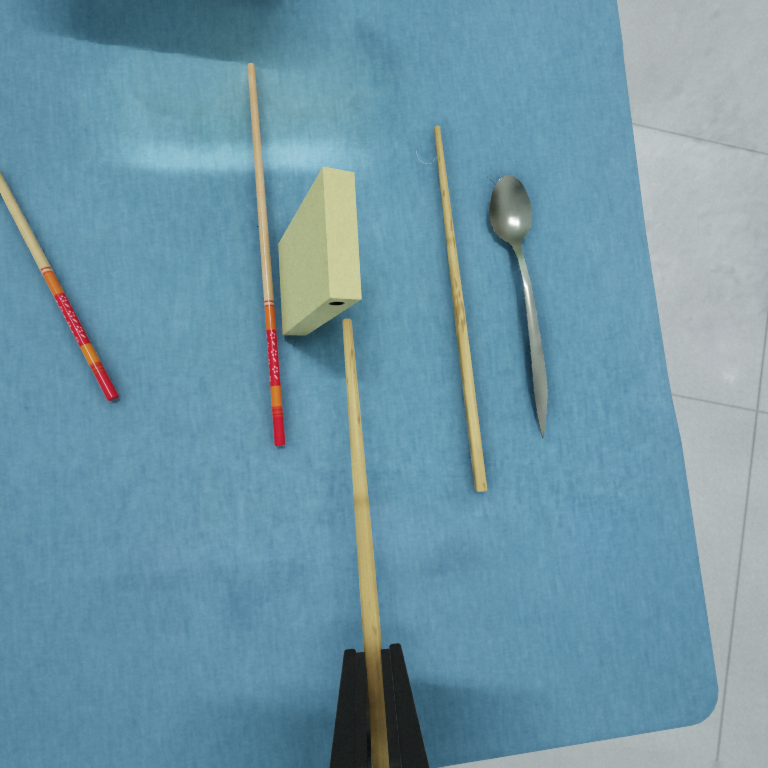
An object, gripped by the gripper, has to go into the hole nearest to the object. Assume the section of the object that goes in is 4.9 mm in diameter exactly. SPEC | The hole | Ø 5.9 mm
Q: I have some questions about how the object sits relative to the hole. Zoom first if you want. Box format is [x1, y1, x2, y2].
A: [290, 270, 400, 380]
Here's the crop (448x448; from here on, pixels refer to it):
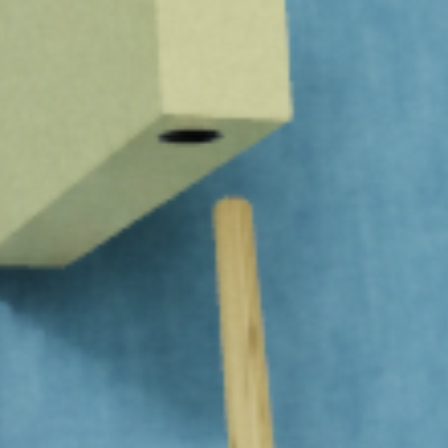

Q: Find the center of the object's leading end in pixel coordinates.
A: (231, 202)

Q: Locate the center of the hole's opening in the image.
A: (190, 136)

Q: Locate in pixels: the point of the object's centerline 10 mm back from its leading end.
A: (239, 292)

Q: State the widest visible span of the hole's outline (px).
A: 56

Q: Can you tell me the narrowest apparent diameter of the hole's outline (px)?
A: 13

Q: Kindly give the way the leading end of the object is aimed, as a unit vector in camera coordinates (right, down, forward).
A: [-0.09, -0.97, 0.23]

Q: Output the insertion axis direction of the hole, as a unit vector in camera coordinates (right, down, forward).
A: [-0.06, -1.00, 0.05]

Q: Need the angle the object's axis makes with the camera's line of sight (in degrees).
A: 68

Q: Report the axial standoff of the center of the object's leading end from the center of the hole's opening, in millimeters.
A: 7.1

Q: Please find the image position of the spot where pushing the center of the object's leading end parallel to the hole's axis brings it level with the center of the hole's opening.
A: (228, 135)

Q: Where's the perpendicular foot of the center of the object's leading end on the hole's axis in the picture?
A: (194, 203)

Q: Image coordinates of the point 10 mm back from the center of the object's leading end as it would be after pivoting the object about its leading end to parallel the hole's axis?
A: (237, 296)

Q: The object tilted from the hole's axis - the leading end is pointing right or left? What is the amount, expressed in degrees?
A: 1° left
